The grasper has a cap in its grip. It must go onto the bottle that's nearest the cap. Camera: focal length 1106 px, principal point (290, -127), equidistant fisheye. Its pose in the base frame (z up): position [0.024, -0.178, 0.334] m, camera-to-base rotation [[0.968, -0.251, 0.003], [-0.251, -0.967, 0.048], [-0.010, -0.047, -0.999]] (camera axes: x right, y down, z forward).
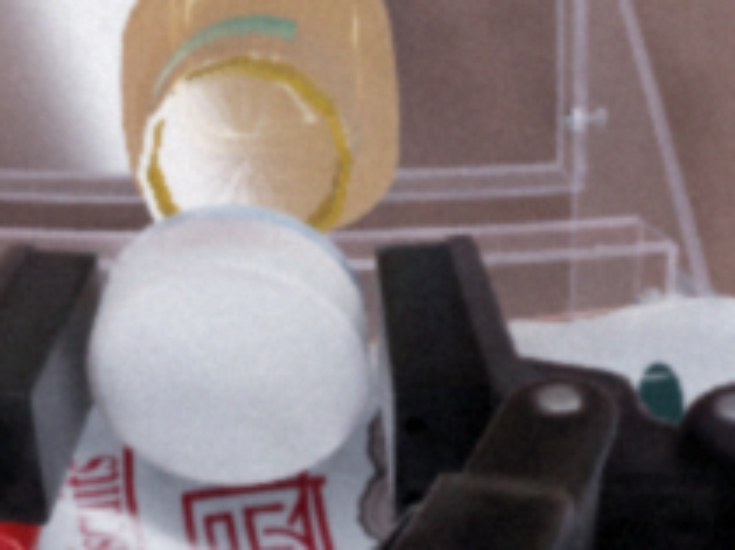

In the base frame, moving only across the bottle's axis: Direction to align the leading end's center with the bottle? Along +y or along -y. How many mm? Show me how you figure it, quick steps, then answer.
Move right ≈ -2.8 mm, along [0.90, -0.43, 0.00]
Move farther from the camera ≈ -19.9 mm, along [-0.43, -0.90, 0.00]
y: -2.8 × -0.43 + -19.9 × -0.9 = 19.1 mm
Final answer: +y, 19.1 mm
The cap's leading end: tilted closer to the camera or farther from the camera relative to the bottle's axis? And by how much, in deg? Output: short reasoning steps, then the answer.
If it were straight, the cap would be seen about 21° from end-on
It's seen about 33° from end-on
Its back end leans 33 - 21 = 12° farther from the camera, so its leading end points closer to the camera
Final answer: Closer, 12°
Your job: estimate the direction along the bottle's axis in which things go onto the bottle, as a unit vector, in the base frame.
[0.00, 0.00, -1.00]
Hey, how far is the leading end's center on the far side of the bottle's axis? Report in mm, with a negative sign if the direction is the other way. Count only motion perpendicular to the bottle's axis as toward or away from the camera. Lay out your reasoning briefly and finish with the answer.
Leading end at (234, 319), bottle at (244, 170)
Gap along the axis ≈ 12.6 mm
Pushed straight on, it lands at (238, 292)
Its miss has a component of 120.5 px farther from the camera
Scale that way ≈ 6.07 px/mm
Offset = 120.5 / 6.07 = 19.9 mm
Final answer: 19.9
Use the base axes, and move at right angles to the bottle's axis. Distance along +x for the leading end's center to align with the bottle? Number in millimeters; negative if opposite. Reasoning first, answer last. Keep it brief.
Move right ≈ -2.8 mm, along [0.90, -0.43, 0.00]
Move farther from the camera ≈ -19.9 mm, along [-0.43, -0.90, 0.00]
x: -2.8 × 0.9 + -19.9 × -0.43 = 6.0 mm
Final answer: 6.0
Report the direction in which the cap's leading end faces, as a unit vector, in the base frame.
[0.06, 0.20, -0.98]
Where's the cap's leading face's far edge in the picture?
(212, 419)
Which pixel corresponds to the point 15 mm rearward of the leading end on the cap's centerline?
(227, 376)
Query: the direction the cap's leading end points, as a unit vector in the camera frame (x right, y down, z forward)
[0.02, -0.16, 0.99]
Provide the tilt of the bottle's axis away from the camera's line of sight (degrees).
13°
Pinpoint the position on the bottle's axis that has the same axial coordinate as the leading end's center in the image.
(240, 189)
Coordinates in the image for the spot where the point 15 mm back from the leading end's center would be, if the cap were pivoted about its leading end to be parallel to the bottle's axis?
(227, 357)
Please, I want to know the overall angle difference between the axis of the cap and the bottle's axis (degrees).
12°
